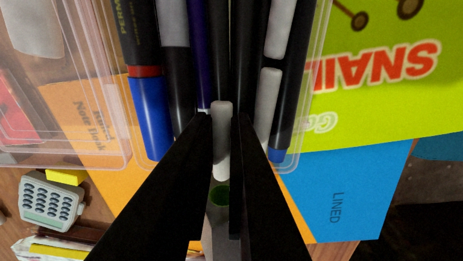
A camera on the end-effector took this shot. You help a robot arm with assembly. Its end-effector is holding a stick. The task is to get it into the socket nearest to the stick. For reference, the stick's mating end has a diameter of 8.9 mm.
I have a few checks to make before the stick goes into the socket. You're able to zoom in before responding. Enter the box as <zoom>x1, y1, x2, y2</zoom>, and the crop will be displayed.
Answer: <zoom>160, 110, 270, 220</zoom>
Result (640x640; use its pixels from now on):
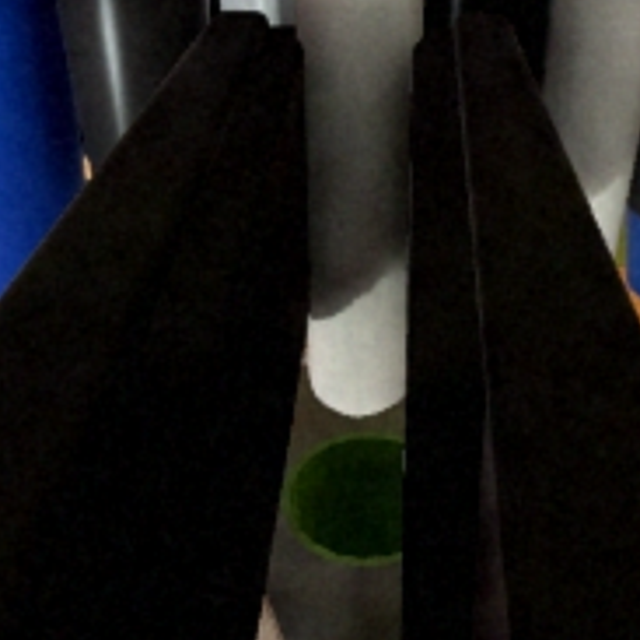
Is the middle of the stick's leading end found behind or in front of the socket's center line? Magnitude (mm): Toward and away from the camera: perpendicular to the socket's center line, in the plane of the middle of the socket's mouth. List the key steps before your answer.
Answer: Leading end at (361, 389), socket at (368, 493)
Gap along the axis ≈ 11.1 mm
Pushed straight in, it lands at (361, 490)
Its miss has a component of 3.7 px away from the viewer
Scale that way ≈ 8.7 px/mm
Offset = 3.7 / 8.7 = 0.4 mm
=> 0.4 mm behind
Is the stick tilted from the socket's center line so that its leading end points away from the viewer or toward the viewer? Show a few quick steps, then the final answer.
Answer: If it were straight, the stick would be seen about 50° from end-on
It's seen about 53° from end-on
Its back end leans 53 - 50 = 3° away from the viewer, so its leading end points toward the viewer
=> Toward
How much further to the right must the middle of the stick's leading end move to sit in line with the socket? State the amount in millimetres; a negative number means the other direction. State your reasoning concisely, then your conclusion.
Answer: Leading end at (361, 389), socket at (368, 493)
Gap along the axis ≈ 11.1 mm
Pushed straight in, it lands at (361, 490)
Its miss has a component of 6.7 px to the left
Scale that way ≈ 11.4 px/mm
Offset = 6.7 / 11.4 = 0.6 mm
=> 0.6
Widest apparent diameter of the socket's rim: 156 px
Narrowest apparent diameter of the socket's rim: 119 px
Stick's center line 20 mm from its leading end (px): (360, 169)
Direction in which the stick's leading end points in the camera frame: [-0.02, 0.93, 0.37]
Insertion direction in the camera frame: [-0.02, 0.90, 0.43]
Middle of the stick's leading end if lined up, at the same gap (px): (368, 392)
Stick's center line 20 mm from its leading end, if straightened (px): (360, 176)
